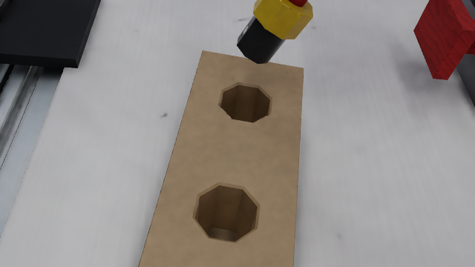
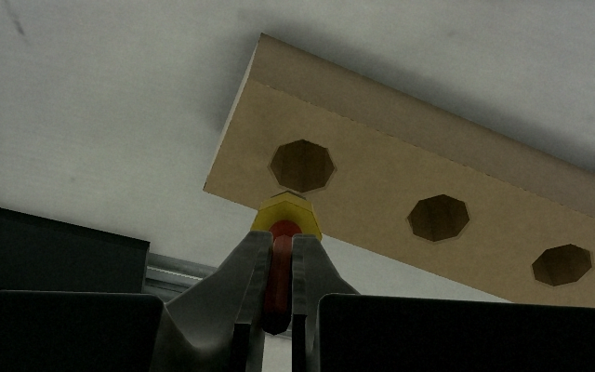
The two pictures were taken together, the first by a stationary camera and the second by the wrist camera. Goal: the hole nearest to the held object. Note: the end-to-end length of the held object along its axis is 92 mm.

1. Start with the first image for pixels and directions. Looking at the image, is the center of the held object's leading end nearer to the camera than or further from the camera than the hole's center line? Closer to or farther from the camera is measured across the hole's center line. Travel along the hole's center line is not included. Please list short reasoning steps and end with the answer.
The first image: leading end at (252, 50), hole at (245, 101)
The second image: leading end at (287, 213), hole at (302, 168)
Let g be the gap along the axis, d the offset away from the first image's camera, and s the offset to the right in the first image
s ≈ -1.2 mm
In the first image it looks 22.8 mm out along the axis: 0.7 g + 0.71 d = 22.8
In the second image it looks -3.6 mm across the axis (right is positive): -0.95 d + 0.32 s = -3.6
Solving: g = 29.1 mm, d = 3.4 mm
Answer: further

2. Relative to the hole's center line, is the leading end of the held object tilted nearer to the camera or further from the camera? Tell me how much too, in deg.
nearer, 8°

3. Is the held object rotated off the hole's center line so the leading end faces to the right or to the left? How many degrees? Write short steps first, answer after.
Leading end at (252, 50)
20 mm back along its center line: (278, 16)
If it were straight, that would be at (258, 12)
The difference has a component of 19.9 px to the right
At about 2.41 px/mm, that's 19.9 / 2.41 = 8.3 mm
Its back end leans asin(8.3 / 20) = 25° that way, so its leading end points to the left
Answer: left, 25°
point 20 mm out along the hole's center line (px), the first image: (251, 71)
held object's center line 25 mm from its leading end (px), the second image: (285, 232)
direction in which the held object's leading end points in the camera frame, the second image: [0.01, -0.19, 0.98]
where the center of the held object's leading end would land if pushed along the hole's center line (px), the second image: (293, 167)
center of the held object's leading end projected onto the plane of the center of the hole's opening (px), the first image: (244, 96)
